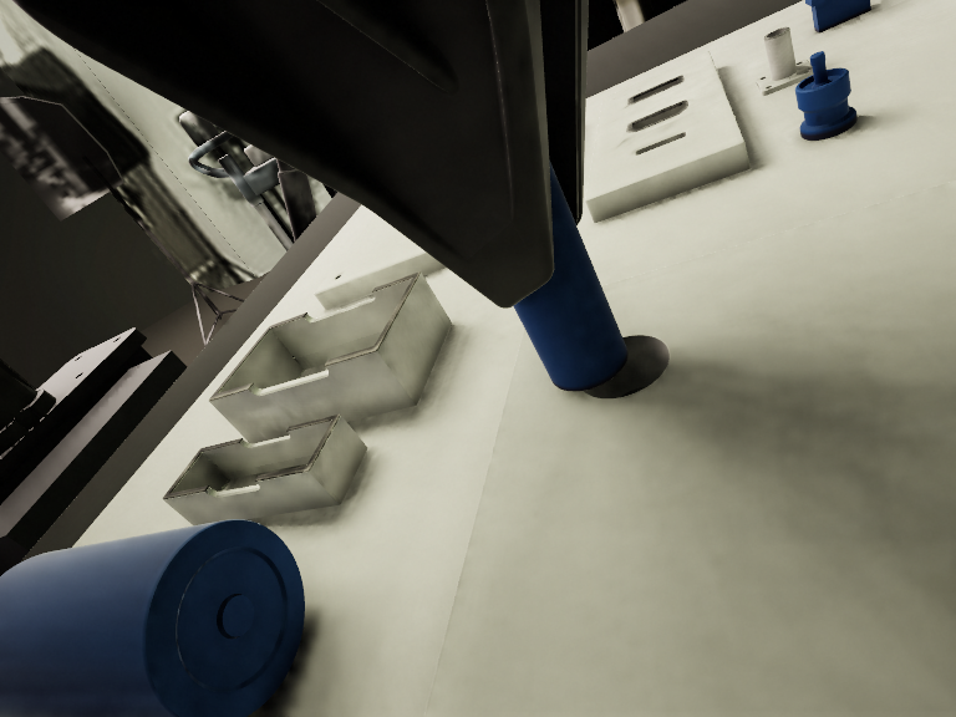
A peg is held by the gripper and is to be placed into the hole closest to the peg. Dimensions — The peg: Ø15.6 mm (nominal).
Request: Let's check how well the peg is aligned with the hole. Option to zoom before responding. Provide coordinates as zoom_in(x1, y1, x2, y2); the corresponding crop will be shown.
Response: zoom_in(480, 250, 720, 490)
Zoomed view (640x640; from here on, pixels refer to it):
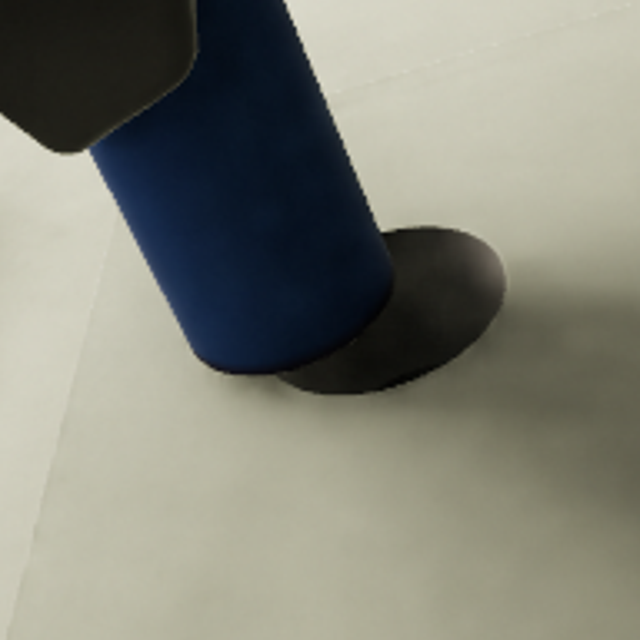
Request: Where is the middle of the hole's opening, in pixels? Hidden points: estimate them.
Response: (378, 306)
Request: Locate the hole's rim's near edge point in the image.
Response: (415, 378)
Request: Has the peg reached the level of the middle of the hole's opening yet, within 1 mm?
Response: Yes
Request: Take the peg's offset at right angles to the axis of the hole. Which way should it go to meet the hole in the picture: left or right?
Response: Right
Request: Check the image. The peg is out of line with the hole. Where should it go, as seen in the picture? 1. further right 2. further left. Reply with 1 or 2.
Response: 1
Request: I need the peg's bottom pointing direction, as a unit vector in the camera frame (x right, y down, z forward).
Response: [0.44, 0.75, 0.49]
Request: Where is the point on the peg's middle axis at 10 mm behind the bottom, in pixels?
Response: (241, 199)
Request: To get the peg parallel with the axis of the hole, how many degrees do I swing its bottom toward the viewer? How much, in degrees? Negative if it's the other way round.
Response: -0.4
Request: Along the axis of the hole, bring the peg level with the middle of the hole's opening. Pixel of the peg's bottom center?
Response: (293, 311)
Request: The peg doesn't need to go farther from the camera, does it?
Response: No, it doesn't.
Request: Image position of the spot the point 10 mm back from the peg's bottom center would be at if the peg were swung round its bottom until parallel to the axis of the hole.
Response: (240, 201)
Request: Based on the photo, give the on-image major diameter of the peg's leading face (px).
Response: 219
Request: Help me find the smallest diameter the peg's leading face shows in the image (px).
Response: 124
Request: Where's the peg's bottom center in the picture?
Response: (291, 306)
